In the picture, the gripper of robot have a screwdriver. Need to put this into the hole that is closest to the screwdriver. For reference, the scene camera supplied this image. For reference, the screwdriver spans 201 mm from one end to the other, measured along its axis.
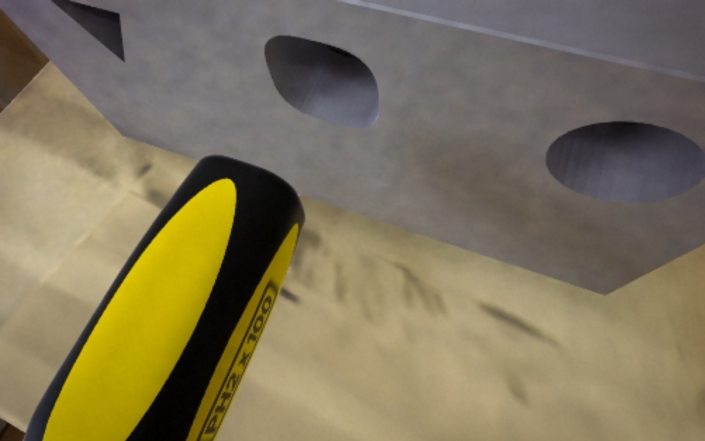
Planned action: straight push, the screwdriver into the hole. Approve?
Not yet. Shift the screwdriver 2.7 mm right and 2.2 mm away from the camera. Then push it straight in.

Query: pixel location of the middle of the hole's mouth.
[322, 86]

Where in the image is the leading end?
[260, 180]

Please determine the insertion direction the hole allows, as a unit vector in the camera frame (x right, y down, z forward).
[0.37, -0.87, 0.33]

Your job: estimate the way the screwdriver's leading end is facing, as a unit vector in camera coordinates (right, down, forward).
[0.38, -0.87, 0.33]

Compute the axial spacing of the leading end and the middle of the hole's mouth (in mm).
28.9 mm

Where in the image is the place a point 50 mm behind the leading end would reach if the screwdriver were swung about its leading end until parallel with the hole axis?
[135, 422]

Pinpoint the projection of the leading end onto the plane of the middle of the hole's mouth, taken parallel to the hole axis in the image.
[315, 75]

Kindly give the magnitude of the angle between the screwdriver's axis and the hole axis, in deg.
0°
